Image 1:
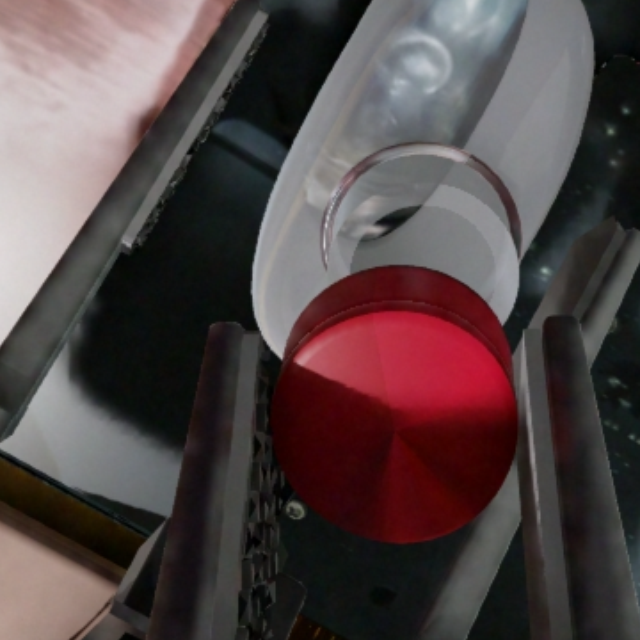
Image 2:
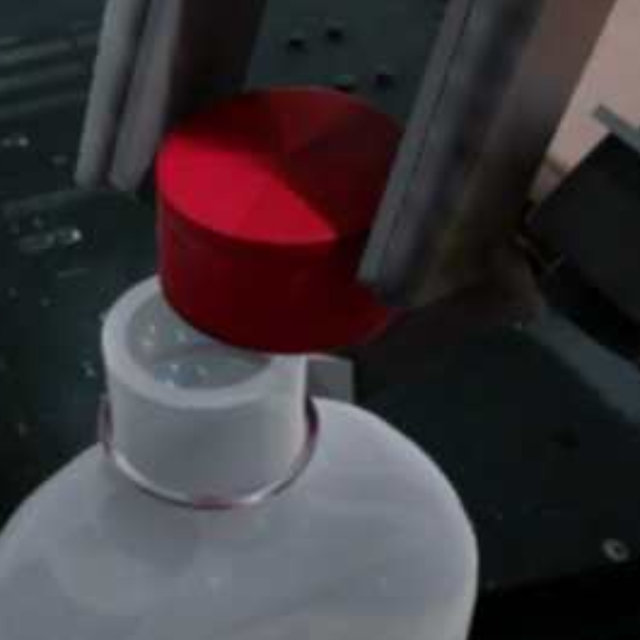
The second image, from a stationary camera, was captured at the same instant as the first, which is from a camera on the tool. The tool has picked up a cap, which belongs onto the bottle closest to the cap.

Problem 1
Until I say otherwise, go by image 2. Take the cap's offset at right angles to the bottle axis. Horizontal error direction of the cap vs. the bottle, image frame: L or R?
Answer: R
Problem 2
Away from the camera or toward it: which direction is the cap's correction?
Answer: Toward the camera.
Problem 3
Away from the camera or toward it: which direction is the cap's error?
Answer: Away from the camera.
